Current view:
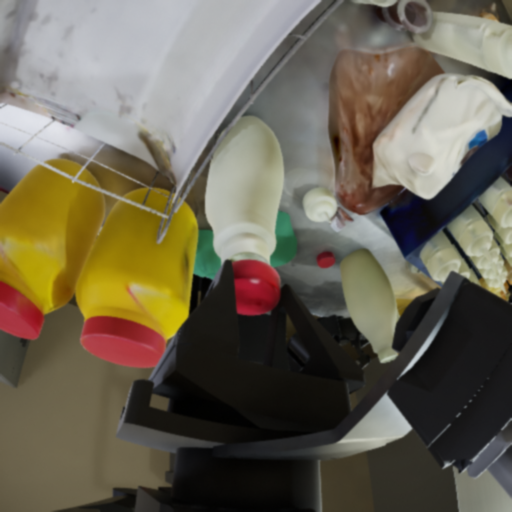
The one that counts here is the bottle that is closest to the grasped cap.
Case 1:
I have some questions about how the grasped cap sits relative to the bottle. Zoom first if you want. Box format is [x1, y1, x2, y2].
[210, 200, 310, 300]
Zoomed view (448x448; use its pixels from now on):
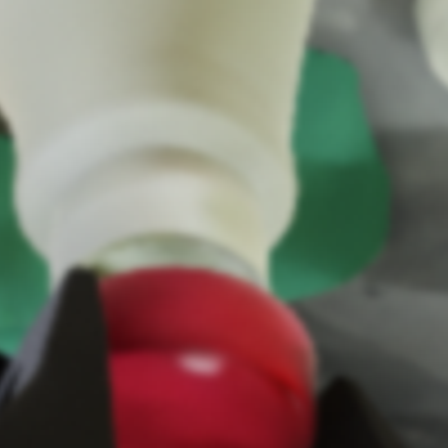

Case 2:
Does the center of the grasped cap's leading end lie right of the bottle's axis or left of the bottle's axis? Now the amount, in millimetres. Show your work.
Leading end at (178,364), bottle at (160,309)
Gap along the axis ≈ 13.7 mm
Pushed straight on, it lands at (174,290)
Its miss has a component of 14.6 px right
Scale that way ≈ 6.68 px/mm
Offset = 14.6 / 6.68 = 2.2 mm
Answer: Right, 2.2 mm

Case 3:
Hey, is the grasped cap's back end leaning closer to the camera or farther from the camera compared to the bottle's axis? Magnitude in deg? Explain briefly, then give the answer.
If it were straight, the grasped cap would be seen about 53° from end-on
It's seen about 48° from end-on
Its back end leans 53 - 48 = 5° closer to the camera, so its leading end points farther from the camera
Answer: Closer, 5 degrees

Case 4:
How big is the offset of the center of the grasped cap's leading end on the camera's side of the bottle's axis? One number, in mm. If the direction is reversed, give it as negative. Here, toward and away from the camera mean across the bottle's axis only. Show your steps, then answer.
Leading end at (178,364), bottle at (160,309)
Gap along the axis ≈ 13.7 mm
Pushed straight on, it lands at (174,290)
Its miss has a component of 18.0 px closer to the camera
Scale that way ≈ 4.27 px/mm
Offset = 18.0 / 4.27 = 4.2 mm
Answer: 4.2

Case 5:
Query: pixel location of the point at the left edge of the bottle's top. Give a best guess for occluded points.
(51,314)

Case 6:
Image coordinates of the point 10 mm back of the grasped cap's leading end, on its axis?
(174,419)

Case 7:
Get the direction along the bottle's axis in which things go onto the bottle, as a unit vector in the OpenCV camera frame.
[-0.06, -0.74, 0.67]

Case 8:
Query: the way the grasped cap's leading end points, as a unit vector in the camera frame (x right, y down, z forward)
[0.04, -0.67, 0.74]

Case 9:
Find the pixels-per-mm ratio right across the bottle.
6.6

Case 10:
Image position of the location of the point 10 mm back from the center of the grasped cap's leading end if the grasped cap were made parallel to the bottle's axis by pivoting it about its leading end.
(182,423)

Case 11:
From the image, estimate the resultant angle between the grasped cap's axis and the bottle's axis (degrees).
8 degrees
